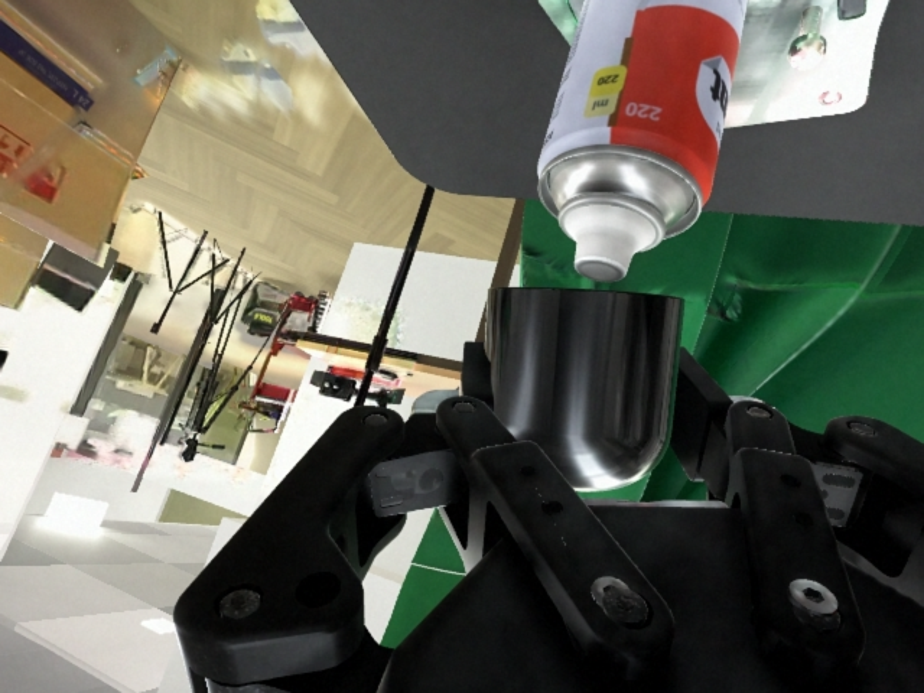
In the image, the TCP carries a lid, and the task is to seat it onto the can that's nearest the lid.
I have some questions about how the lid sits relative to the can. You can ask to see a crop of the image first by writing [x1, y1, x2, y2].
[370, 170, 740, 540]
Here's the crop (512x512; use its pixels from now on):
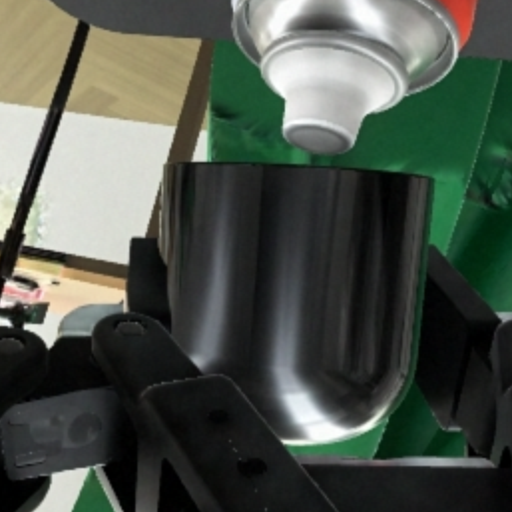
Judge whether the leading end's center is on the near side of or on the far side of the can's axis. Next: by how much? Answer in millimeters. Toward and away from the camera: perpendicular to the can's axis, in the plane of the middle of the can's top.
Near side, 9.2 mm
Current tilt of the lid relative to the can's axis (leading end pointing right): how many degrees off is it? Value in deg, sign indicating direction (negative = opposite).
-9
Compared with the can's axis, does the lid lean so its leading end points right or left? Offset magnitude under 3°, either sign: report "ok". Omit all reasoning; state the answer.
Left
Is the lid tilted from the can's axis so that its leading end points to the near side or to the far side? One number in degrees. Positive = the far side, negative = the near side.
-19
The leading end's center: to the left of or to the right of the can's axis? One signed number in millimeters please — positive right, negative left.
-3.0
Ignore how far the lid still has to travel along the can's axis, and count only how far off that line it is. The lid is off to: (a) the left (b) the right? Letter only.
a
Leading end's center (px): (294, 172)
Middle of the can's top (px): (316, 140)
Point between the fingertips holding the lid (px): (273, 273)
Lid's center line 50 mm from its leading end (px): (276, 416)
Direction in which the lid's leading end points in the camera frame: [0.06, -1.00, -0.05]
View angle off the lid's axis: 87°
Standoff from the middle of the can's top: 12.0 mm
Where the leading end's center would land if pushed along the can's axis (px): (307, 119)
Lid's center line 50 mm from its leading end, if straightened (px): (235, 416)
